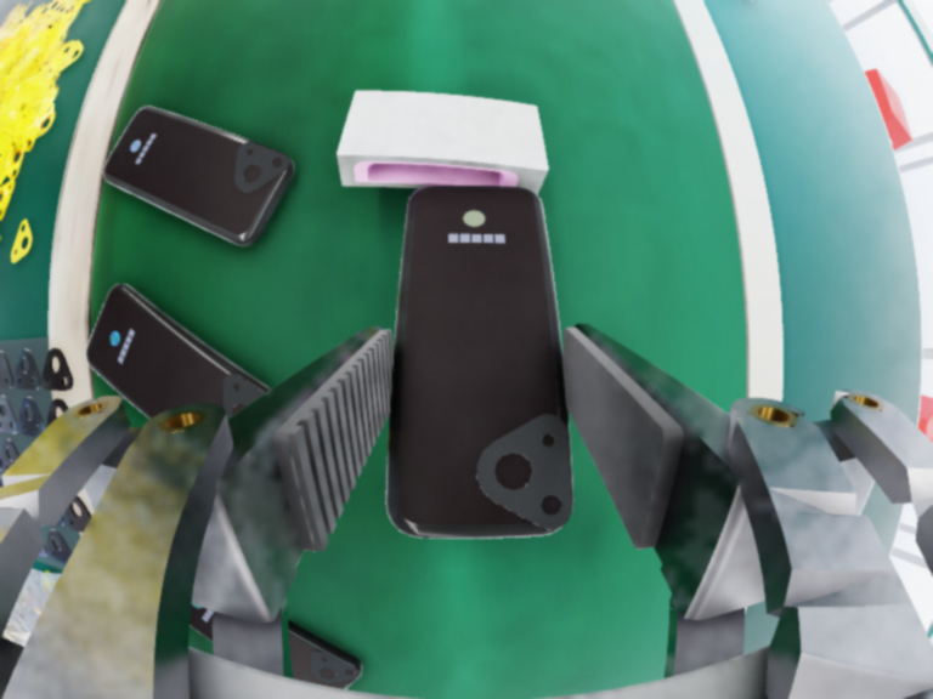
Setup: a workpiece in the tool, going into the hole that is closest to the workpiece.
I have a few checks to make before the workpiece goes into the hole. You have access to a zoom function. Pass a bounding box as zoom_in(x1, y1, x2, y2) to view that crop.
zoom_in(180, 110, 760, 690)
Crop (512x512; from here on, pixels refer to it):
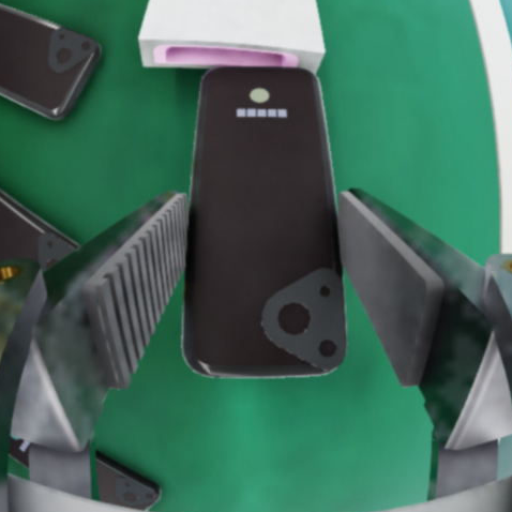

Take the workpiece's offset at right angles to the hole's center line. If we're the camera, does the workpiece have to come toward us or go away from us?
toward us

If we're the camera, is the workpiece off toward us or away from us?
away from us

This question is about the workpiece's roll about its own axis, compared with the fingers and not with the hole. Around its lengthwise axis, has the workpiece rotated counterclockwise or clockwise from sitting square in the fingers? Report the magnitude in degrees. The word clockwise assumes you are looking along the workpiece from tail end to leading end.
2.5° clockwise

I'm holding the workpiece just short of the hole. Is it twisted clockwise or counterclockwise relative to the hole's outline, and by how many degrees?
Counterclockwise, 7.1 degrees.

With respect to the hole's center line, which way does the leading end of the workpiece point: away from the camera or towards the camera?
Away
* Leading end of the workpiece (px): [260, 70]
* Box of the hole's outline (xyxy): [164, 46, 288, 69]
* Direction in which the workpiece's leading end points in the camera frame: [-0.01, -0.92, 0.40]
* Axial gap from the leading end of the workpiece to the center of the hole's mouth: 2.1 mm
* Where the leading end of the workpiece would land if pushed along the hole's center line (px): [259, 66]
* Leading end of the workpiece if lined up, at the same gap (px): [225, 60]
